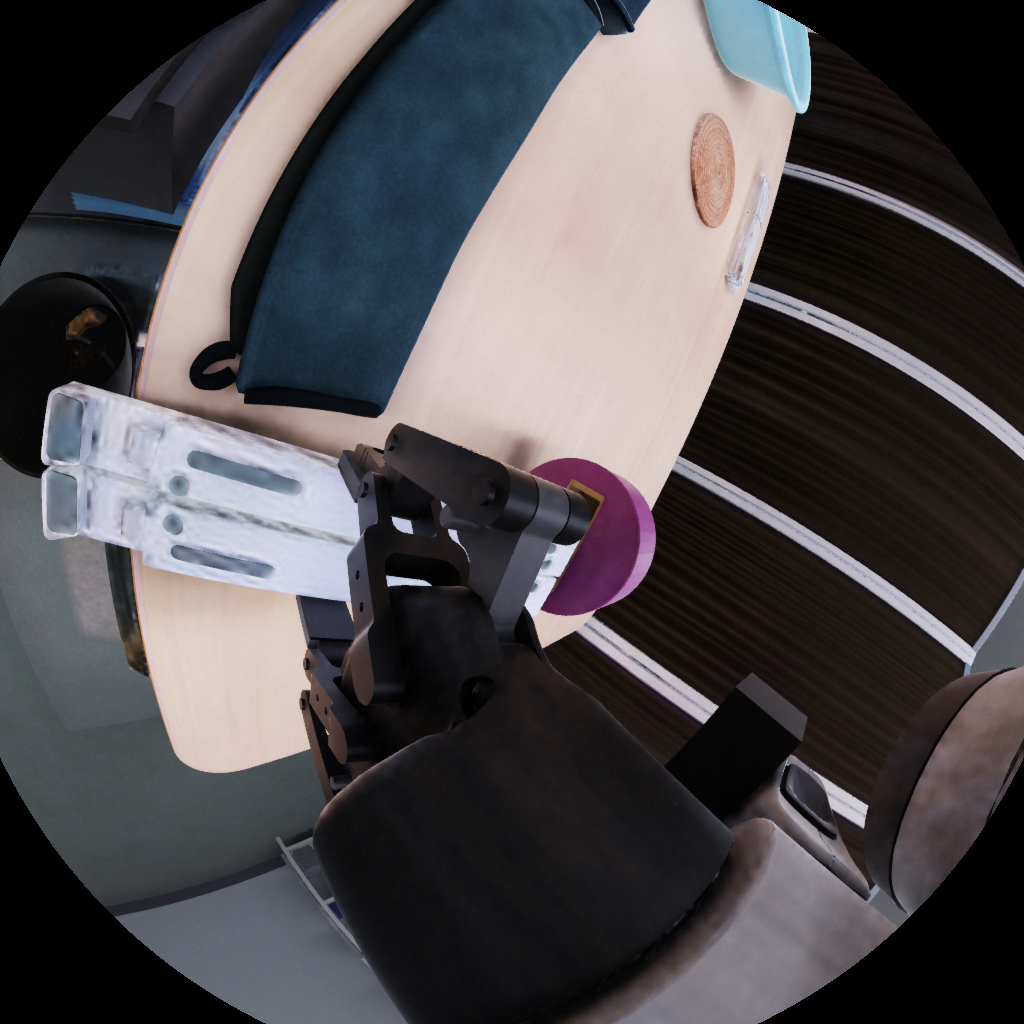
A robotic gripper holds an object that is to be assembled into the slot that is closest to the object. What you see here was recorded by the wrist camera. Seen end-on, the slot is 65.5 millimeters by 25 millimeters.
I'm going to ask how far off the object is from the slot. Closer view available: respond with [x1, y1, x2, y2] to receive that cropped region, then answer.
[140, 310, 700, 870]
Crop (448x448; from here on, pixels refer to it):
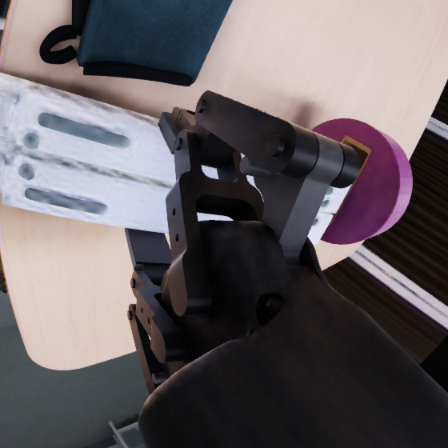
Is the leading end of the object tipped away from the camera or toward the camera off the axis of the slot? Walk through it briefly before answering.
If it were straight, the object would be seen about 28° from end-on
It's seen about 42° from end-on
Its rear end leans 42 - 28 = 14° away from the camera, so its leading end points toward the camera
Final answer: toward
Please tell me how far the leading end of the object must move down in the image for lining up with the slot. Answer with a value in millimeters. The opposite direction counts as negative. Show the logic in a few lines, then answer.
Leading end at [327, 209], slot at [337, 181]
Gap along the axis ≈ 11.0 mm
Pushed straight in, it lands at [333, 208]
Its miss has a component of 27.6 px down in the image
Scale that way ≈ 1.19 px/mm
Offset = 27.6 / 1.19 = 23.2 mm
Final answer: -23.2
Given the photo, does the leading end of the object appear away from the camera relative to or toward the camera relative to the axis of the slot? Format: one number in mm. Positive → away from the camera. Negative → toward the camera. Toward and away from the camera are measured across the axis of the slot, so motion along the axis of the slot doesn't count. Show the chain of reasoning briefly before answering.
Leading end at [327, 209], slot at [337, 181]
Gap along the axis ≈ 11.0 mm
Pushed straight in, it lands at [333, 208]
Its miss has a component of 4.9 px away from the camera
Scale that way ≈ 1.07 px/mm
Offset = 4.9 / 1.07 = 4.6 mm
Final answer: +4.6
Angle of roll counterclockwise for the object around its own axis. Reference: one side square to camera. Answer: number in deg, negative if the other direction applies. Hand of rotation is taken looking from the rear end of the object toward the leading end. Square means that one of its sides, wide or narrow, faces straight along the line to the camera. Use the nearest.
-27
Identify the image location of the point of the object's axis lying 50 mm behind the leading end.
[280, 201]
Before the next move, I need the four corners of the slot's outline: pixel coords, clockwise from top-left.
[344, 139], [368, 153], [330, 221], [309, 205]
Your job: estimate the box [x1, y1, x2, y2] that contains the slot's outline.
[309, 139, 368, 221]
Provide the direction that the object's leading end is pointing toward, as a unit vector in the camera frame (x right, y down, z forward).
[0.72, 0.21, 0.66]
